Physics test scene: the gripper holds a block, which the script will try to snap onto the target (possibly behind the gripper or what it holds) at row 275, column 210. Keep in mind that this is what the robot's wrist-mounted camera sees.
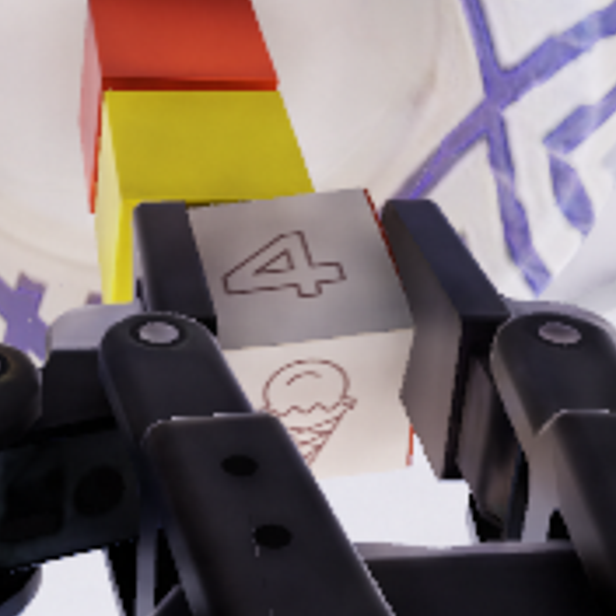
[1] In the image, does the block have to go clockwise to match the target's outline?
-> Yes.
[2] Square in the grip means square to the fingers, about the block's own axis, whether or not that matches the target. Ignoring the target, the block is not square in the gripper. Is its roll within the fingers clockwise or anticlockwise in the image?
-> Anticlockwise
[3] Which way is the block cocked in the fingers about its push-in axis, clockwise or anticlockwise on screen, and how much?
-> anticlockwise, 7°
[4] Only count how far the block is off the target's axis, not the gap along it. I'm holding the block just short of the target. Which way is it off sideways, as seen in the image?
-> Right.
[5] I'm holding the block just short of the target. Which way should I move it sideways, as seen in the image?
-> Left.
